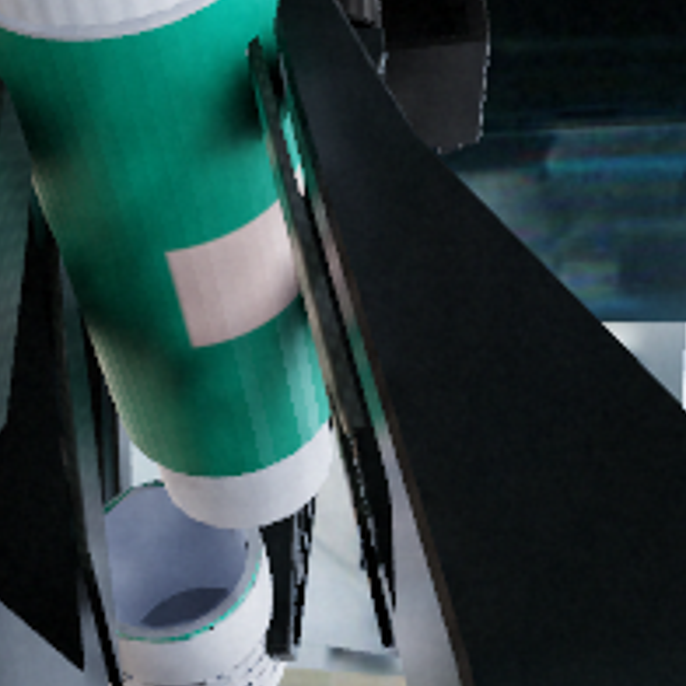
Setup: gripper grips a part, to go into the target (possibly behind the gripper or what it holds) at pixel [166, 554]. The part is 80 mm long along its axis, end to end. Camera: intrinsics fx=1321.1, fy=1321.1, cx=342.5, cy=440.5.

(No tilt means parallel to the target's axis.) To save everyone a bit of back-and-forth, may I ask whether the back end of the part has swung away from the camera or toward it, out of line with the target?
Away
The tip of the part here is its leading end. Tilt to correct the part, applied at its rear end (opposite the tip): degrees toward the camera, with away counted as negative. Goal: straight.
2°
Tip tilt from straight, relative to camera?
2° toward the camera.
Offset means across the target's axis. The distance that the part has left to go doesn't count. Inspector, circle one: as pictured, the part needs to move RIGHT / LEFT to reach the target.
Left
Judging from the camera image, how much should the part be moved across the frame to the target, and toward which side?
13 mm toward the left
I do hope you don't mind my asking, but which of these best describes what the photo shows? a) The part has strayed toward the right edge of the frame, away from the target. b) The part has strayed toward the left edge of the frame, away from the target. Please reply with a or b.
a
